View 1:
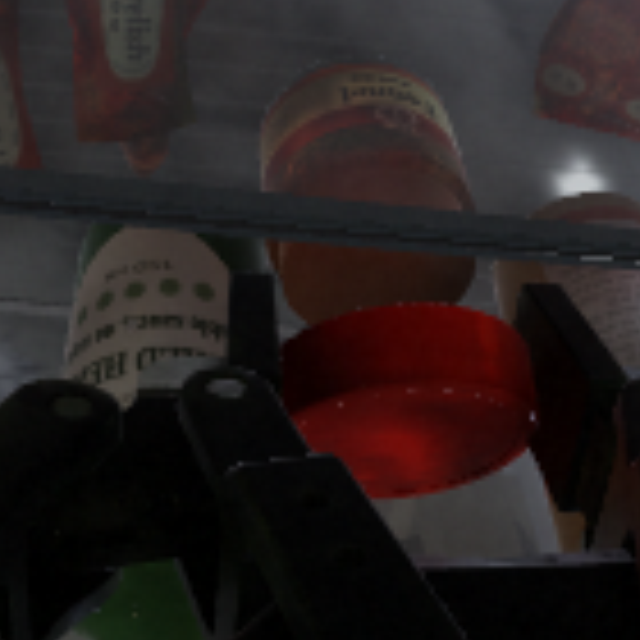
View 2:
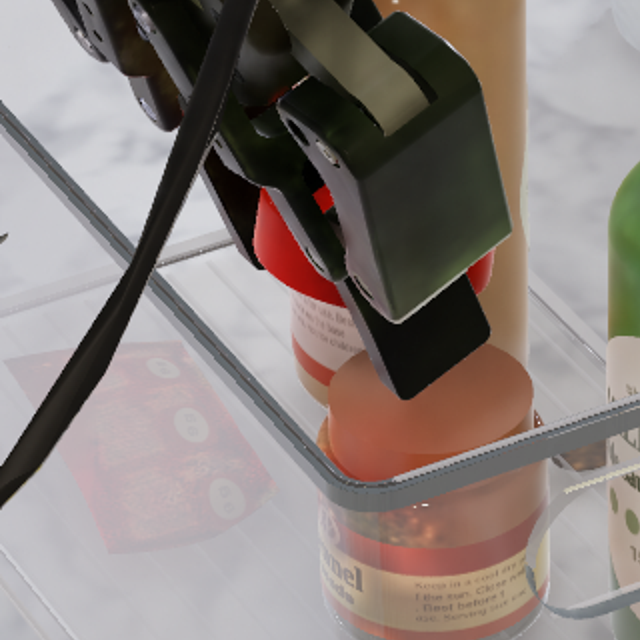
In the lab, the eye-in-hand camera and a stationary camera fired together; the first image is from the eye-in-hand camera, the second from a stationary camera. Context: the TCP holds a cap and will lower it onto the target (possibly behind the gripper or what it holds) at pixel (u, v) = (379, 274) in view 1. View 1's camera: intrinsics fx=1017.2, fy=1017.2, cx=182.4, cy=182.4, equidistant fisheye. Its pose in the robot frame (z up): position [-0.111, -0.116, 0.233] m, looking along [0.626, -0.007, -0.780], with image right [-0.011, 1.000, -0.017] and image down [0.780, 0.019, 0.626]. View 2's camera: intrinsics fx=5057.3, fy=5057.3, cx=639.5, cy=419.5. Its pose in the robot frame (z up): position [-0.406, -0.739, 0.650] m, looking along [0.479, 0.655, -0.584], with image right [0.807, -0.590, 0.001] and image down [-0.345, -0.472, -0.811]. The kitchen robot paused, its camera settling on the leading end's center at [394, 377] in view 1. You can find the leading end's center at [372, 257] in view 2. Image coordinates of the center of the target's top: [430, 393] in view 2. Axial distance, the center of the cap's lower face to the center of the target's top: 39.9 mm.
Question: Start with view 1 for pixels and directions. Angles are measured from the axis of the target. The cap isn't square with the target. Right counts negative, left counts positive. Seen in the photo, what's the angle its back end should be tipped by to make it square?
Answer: -3°

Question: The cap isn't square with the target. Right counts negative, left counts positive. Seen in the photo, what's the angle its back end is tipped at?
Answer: 3°

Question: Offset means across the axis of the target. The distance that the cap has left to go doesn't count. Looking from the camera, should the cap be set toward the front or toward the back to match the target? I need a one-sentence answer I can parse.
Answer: It should be set toward the back.

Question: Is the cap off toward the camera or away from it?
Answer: toward

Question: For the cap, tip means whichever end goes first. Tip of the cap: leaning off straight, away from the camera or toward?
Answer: Toward
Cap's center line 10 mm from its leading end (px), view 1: [400, 432]
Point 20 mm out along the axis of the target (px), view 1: [392, 348]
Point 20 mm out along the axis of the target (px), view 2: [427, 307]
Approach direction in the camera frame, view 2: [0.00, 0.81, 0.58]
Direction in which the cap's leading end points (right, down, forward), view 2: [-0.15, 0.86, 0.48]
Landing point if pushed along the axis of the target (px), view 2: [378, 431]
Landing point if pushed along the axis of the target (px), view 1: [366, 217]
